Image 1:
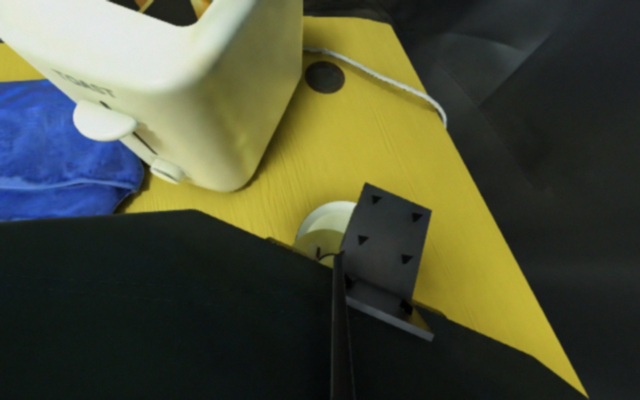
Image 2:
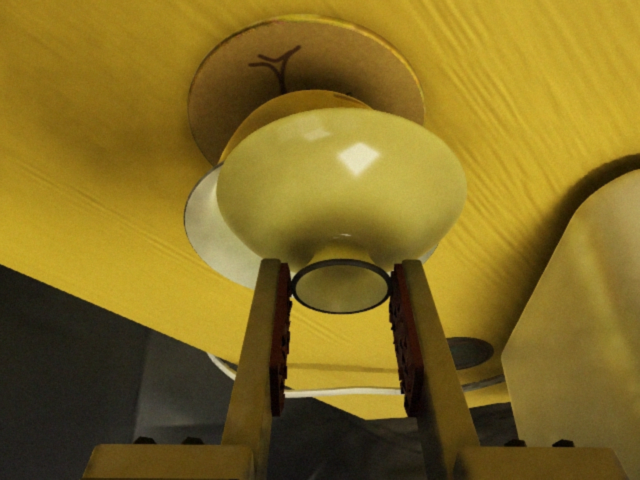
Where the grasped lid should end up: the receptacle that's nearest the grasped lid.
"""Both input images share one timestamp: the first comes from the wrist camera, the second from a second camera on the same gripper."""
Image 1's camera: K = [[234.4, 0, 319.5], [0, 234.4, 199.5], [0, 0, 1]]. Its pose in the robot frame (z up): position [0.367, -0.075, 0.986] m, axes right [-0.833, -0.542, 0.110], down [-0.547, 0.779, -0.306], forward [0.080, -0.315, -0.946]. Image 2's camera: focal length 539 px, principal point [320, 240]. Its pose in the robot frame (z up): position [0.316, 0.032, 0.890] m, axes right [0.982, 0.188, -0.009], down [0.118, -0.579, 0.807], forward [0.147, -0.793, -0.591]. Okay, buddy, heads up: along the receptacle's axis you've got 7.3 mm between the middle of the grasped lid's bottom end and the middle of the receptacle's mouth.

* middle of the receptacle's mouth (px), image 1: [344, 248]
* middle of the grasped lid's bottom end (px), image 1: [326, 273]
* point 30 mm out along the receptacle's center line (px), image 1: [353, 244]
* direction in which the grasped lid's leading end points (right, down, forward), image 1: [-0.12, 0.31, 0.94]
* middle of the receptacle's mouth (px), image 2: [313, 235]
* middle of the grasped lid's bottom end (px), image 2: [340, 202]
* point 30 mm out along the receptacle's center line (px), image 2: [312, 310]
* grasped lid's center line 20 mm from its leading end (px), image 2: [341, 256]
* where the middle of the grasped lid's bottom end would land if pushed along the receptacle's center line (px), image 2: [340, 184]
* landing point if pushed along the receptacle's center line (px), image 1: [325, 273]

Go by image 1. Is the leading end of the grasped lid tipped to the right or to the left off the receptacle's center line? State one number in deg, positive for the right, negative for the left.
0

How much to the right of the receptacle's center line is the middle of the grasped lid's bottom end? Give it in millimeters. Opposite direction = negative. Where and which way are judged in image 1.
-18.0

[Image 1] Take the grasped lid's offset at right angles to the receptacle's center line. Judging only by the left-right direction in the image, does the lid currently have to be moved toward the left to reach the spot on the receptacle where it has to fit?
No

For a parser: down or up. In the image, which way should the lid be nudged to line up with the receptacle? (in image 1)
up

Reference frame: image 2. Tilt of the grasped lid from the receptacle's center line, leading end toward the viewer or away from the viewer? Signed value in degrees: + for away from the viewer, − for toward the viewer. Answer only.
0

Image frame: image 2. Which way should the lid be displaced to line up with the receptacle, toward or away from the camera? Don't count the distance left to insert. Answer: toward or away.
away

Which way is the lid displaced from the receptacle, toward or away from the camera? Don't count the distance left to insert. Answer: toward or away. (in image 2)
toward
